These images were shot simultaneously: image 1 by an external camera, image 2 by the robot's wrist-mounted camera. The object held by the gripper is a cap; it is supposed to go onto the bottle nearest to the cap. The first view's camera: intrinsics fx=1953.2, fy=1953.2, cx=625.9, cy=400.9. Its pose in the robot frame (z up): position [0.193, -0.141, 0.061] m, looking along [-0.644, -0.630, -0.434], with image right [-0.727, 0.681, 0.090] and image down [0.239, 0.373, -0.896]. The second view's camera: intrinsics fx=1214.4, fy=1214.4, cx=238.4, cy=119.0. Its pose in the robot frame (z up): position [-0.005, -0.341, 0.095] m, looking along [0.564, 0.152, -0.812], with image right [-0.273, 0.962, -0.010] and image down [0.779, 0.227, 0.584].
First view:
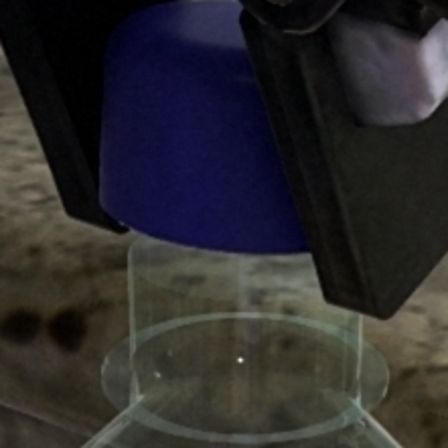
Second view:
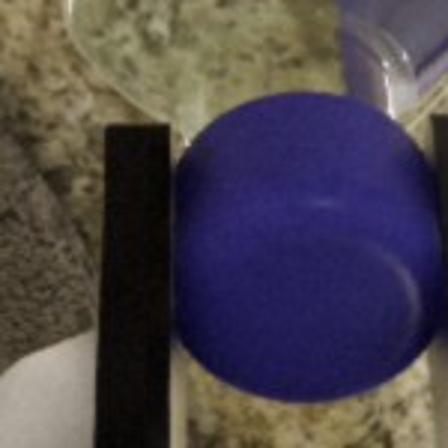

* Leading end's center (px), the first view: (248, 207)
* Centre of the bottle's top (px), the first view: (247, 255)
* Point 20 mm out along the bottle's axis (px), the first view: (248, 78)
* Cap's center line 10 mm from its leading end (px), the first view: (253, 117)
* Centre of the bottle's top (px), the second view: (301, 176)
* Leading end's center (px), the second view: (301, 202)
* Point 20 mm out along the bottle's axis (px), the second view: (307, 290)
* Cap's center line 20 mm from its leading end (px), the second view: (308, 316)
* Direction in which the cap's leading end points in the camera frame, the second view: [0.01, -0.53, 0.85]
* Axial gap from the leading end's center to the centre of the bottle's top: 5.4 mm
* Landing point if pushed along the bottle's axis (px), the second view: (300, 174)
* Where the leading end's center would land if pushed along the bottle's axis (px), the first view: (248, 254)
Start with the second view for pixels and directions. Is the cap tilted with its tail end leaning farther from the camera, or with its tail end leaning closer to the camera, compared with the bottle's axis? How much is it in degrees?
Closer, 3 degrees
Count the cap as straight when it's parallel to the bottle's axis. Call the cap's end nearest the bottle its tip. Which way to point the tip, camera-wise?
Toward the camera.
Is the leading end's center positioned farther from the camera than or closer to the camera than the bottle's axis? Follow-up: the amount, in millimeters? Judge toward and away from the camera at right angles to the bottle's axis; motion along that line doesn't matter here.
Closer, 0.3 mm
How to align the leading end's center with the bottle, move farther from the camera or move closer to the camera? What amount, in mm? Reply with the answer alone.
Farther, 0.3 mm
